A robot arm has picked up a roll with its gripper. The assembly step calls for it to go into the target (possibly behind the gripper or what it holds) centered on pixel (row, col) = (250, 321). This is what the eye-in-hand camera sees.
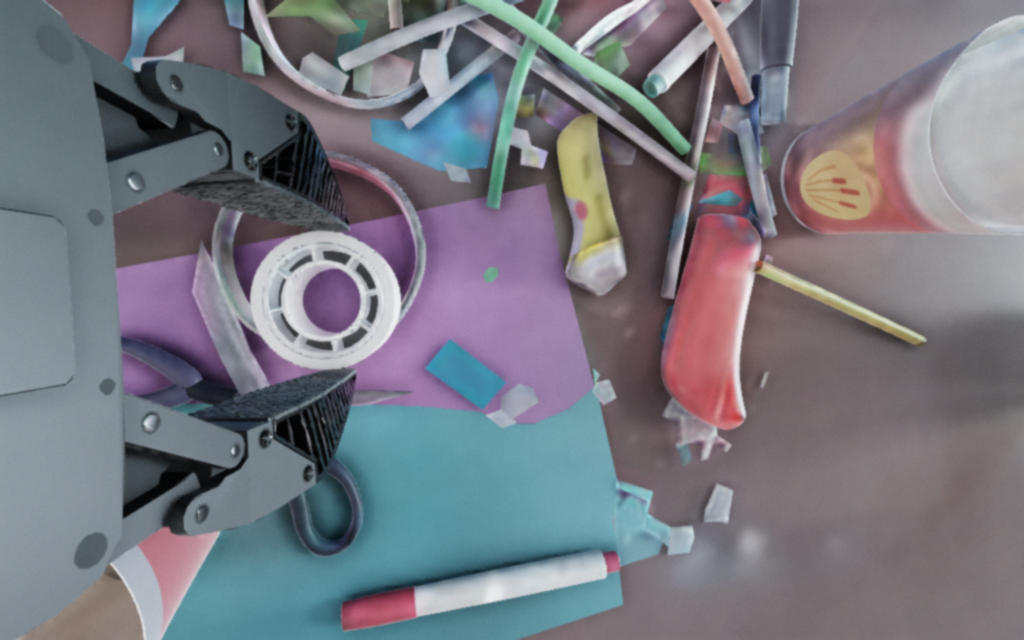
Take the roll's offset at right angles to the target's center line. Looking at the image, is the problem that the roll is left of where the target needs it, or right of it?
It's right of it.

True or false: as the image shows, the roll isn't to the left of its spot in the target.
True

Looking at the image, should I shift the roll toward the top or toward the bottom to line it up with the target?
Shift it toward the top of the image.

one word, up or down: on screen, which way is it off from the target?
down

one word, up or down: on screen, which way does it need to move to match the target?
up

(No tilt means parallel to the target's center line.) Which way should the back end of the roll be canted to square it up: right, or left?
It should be canted right.

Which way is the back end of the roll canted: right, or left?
It's canted left.
